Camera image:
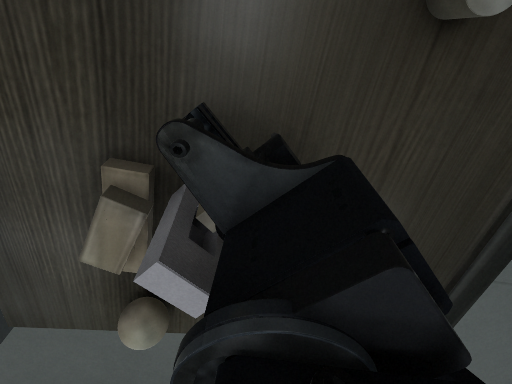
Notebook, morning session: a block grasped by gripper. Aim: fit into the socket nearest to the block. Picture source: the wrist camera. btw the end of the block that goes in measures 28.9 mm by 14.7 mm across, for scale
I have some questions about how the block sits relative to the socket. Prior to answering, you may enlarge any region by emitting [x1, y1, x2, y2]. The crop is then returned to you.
[140, 160, 260, 280]
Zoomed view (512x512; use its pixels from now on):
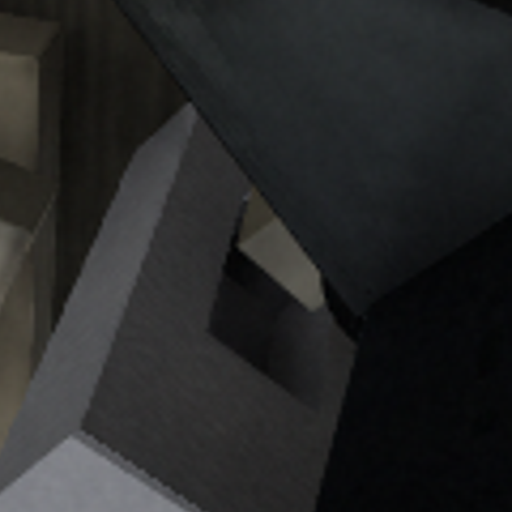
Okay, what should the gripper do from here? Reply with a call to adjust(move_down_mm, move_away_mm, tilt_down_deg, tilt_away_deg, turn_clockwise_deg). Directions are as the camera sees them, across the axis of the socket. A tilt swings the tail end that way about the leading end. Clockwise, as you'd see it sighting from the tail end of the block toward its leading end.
adjust(7.9, -0.2, -4, 0, 1)
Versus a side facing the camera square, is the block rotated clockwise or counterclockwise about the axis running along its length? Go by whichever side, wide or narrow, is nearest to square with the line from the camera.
counterclockwise
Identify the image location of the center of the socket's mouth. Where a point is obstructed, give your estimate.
[279, 295]
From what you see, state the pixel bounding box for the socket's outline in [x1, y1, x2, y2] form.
[206, 189, 338, 415]
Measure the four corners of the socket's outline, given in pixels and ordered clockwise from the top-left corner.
[244, 189], [338, 266], [319, 415], [206, 331]
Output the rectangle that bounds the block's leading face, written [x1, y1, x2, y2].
[234, 132, 330, 314]
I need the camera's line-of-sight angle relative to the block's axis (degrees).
62
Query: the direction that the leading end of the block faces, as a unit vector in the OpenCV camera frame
[-0.79, 0.54, 0.31]
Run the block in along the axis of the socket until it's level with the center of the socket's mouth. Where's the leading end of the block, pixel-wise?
[245, 253]
